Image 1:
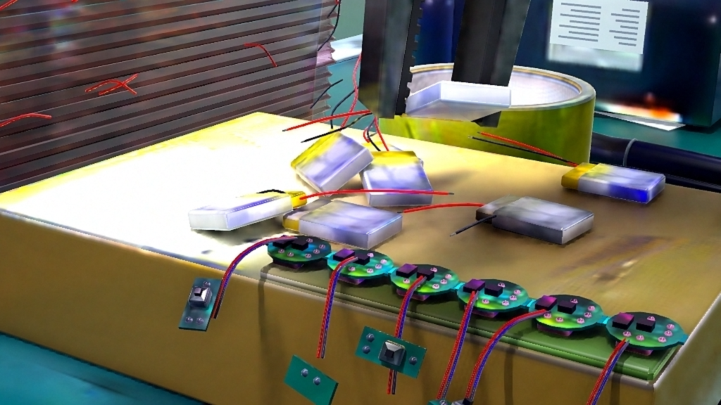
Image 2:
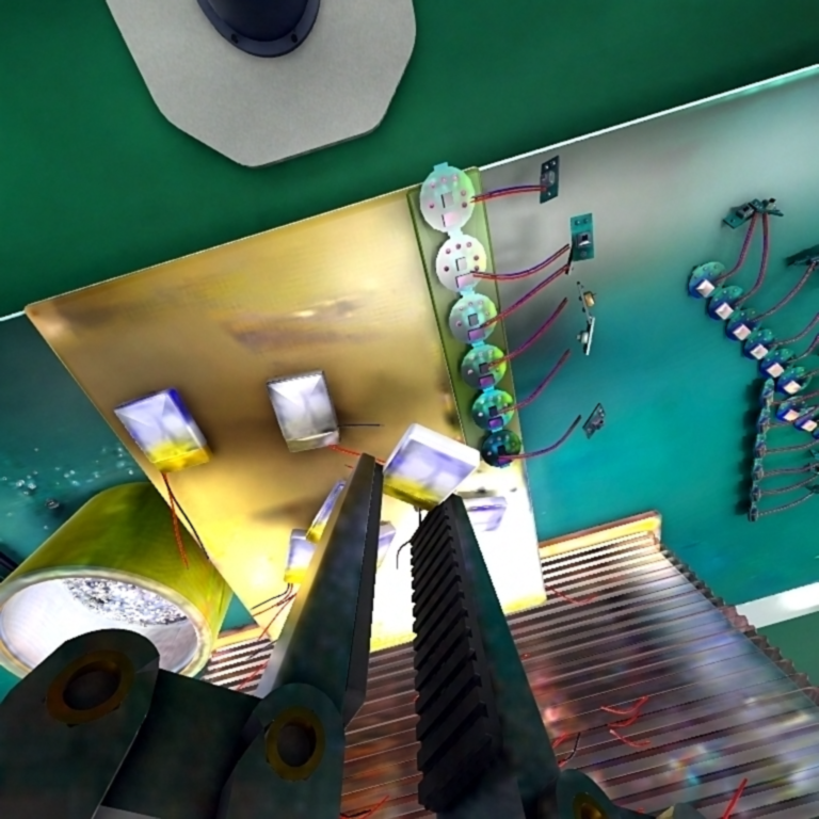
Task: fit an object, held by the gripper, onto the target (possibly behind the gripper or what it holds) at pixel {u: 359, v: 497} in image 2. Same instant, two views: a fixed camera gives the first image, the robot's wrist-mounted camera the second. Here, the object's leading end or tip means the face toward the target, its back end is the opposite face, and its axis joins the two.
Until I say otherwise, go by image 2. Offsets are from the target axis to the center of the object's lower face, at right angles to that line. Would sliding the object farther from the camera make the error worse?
No
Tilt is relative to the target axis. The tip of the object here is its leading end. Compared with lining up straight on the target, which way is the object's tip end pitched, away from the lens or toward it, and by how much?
Toward the lens, 17°
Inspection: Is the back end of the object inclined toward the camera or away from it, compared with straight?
The back end is inclined 17° away from the camera.
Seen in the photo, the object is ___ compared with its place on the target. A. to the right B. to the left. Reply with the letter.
A
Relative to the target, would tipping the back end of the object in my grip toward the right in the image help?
Yes
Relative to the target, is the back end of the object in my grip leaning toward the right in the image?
No
